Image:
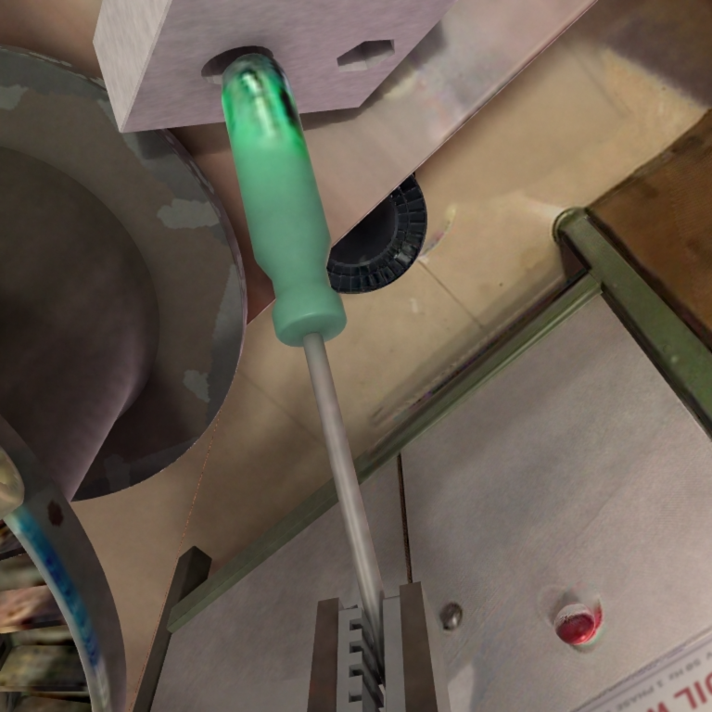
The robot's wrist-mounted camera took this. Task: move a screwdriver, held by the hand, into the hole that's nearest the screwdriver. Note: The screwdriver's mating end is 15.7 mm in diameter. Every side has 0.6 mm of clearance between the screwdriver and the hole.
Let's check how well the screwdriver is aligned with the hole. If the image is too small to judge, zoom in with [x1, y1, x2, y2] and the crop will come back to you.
[80, 0, 470, 390]
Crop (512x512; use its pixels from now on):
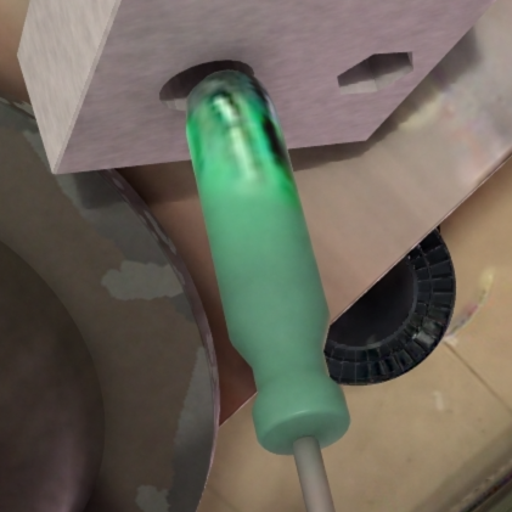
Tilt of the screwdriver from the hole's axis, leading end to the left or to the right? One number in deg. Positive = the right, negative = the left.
3
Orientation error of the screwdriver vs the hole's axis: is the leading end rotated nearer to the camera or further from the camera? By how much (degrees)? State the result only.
19 degrees further
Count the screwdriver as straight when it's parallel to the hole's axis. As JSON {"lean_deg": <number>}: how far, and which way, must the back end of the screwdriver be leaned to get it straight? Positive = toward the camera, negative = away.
{"lean_deg": -19}
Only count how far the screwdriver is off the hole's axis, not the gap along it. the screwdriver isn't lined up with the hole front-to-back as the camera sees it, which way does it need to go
back, away from the camera
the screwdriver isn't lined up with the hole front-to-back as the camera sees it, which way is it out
forward, toward the camera
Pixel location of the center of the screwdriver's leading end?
[225, 92]
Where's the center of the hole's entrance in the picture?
[207, 86]
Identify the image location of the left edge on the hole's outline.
[159, 100]
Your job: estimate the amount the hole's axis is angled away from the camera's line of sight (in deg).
65
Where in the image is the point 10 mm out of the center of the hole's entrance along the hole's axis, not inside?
[223, 140]
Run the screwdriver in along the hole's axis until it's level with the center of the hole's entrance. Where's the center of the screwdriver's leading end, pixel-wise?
[219, 74]
